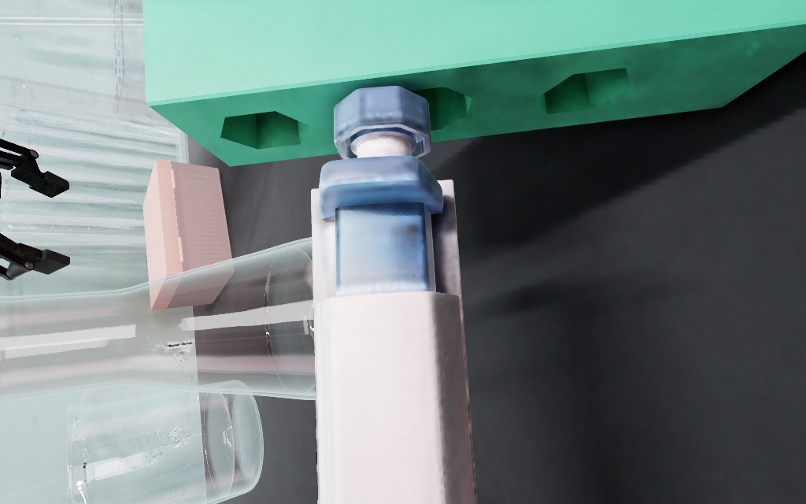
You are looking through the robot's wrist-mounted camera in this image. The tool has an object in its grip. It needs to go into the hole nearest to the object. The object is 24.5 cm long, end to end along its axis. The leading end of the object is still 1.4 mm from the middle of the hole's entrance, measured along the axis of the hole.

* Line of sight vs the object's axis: 60.2°

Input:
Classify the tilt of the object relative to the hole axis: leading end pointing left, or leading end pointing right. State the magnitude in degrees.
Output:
Right, 3.1°

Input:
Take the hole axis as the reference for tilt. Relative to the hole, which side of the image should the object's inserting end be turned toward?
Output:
Left
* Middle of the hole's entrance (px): (422,112)
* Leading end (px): (382,111)

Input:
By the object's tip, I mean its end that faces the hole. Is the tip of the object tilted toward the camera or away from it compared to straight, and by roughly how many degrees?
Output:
Away from the camera, 4.2°

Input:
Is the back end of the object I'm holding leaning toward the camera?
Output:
Yes.
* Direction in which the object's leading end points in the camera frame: [-0.05, -0.98, 0.21]
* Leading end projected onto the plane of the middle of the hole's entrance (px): (381,104)

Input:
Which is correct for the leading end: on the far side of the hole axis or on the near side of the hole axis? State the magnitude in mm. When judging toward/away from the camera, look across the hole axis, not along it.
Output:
Near side, 5.9 mm
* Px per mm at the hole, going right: 4.9
